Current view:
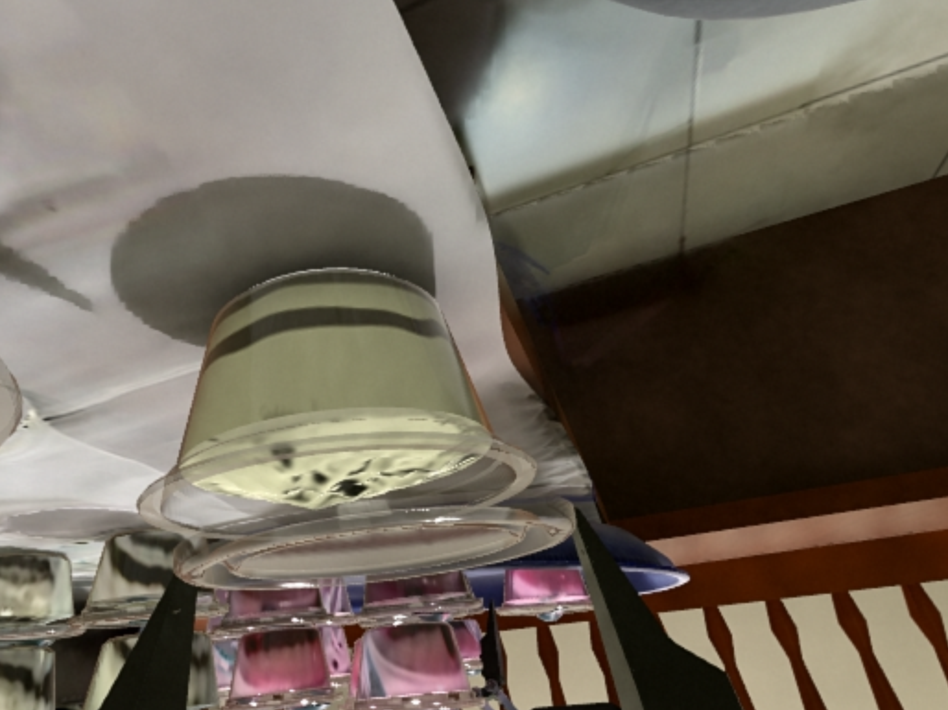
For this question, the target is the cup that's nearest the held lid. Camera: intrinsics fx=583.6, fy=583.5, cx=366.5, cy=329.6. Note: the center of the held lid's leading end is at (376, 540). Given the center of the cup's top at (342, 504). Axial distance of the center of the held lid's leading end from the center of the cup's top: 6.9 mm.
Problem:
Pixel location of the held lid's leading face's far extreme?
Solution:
(374, 565)

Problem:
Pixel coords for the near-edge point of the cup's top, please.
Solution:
(330, 446)

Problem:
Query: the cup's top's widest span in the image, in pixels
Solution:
406 px

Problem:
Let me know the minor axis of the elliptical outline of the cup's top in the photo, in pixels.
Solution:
88 px

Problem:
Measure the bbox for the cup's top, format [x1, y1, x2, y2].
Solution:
[134, 442, 538, 540]

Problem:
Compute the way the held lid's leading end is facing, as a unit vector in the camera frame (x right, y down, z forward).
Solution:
[-0.10, -0.87, 0.48]

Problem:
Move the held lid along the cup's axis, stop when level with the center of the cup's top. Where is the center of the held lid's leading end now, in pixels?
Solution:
(372, 506)

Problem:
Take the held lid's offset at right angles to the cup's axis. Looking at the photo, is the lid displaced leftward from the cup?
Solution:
No

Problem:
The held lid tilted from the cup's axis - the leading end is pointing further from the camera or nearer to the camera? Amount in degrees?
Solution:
further, 1°

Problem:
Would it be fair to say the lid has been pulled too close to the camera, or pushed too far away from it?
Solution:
pushed
